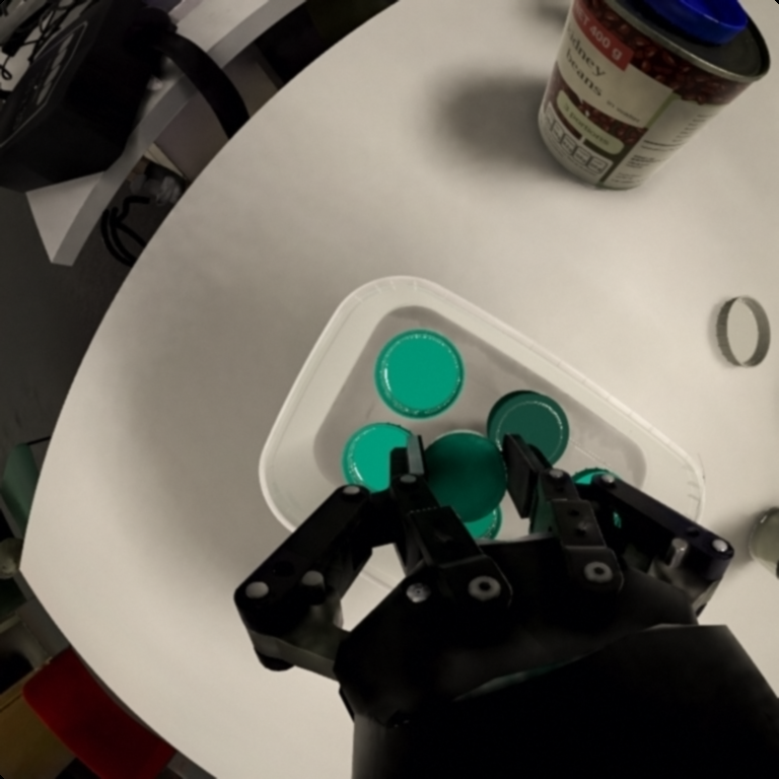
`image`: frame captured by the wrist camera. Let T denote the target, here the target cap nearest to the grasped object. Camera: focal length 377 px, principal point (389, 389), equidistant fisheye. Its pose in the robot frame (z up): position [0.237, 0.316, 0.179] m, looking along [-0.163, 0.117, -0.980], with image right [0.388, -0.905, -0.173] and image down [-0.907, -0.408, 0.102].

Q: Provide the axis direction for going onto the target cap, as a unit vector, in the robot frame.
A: [0.00, 0.00, -1.00]

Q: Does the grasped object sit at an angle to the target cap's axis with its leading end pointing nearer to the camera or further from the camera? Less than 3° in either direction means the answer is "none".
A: further

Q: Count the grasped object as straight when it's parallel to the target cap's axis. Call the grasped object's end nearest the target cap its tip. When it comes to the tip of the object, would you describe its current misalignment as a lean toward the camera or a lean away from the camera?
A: Away

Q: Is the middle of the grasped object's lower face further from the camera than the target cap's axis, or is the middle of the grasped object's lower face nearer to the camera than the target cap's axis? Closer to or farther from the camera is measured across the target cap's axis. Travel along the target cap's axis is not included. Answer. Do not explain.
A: nearer

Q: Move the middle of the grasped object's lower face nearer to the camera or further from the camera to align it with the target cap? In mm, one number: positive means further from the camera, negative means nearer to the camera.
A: 25.9

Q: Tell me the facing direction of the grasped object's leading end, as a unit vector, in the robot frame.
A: [-0.12, -0.08, -0.99]

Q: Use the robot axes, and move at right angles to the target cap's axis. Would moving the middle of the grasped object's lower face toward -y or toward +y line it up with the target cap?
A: -y
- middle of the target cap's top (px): (460, 521)
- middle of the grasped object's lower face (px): (462, 474)
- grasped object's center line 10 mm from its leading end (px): (461, 479)
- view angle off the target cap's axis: 26°
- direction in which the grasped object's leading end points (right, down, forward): [0.20, 0.04, 0.98]
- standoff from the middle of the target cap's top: 4.4 mm
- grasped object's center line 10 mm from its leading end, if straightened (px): (462, 482)
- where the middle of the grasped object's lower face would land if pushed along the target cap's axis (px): (461, 471)
